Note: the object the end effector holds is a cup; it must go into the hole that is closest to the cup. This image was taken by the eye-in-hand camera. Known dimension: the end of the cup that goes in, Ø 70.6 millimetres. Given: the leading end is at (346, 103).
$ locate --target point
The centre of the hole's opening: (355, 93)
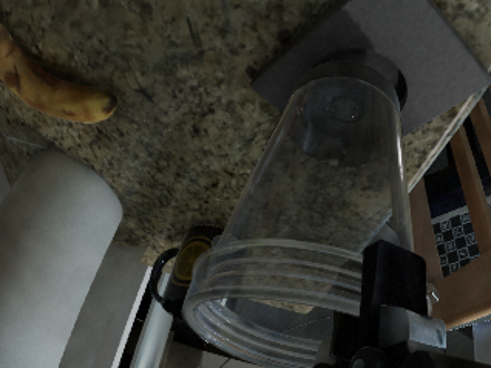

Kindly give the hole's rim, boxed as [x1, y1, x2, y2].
[304, 48, 407, 131]
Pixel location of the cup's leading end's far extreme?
(342, 141)
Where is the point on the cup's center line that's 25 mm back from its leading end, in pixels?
(341, 128)
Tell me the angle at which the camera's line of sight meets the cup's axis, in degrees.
38.0
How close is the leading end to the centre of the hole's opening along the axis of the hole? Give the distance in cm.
2.1 cm
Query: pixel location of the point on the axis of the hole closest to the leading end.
(353, 111)
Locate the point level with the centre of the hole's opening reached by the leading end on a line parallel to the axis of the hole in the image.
(348, 85)
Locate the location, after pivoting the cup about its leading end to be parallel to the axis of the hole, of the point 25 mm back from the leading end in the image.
(342, 128)
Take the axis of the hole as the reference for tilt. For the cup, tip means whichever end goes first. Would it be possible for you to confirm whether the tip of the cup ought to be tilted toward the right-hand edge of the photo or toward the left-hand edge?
It ought to be tilted toward the left-hand edge.
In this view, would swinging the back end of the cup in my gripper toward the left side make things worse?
Yes
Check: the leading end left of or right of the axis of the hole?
Left
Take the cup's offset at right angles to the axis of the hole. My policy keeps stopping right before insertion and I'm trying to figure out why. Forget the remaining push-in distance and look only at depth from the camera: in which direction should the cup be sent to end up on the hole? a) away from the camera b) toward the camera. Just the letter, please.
a
